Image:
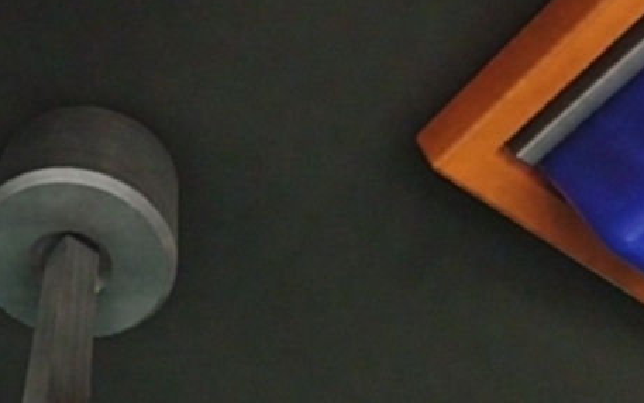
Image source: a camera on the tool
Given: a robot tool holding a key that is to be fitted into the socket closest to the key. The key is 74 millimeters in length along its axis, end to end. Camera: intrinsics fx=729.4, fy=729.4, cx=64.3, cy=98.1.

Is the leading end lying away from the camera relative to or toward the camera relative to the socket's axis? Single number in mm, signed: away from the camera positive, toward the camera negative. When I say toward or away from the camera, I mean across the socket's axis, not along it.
-4
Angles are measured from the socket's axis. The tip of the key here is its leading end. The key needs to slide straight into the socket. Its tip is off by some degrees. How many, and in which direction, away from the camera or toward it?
2 degrees, away from the camera.
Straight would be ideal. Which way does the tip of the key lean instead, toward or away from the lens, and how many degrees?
Away from the lens, 2°
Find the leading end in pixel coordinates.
[72, 255]
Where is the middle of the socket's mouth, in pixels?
[69, 264]
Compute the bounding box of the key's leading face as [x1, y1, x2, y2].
[45, 232, 100, 278]
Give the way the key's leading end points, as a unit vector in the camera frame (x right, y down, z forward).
[0.08, -0.40, 0.91]
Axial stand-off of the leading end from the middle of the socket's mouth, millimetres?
2 mm
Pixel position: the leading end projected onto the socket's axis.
[68, 271]
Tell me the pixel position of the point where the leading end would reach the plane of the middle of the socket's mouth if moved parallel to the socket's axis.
[74, 248]
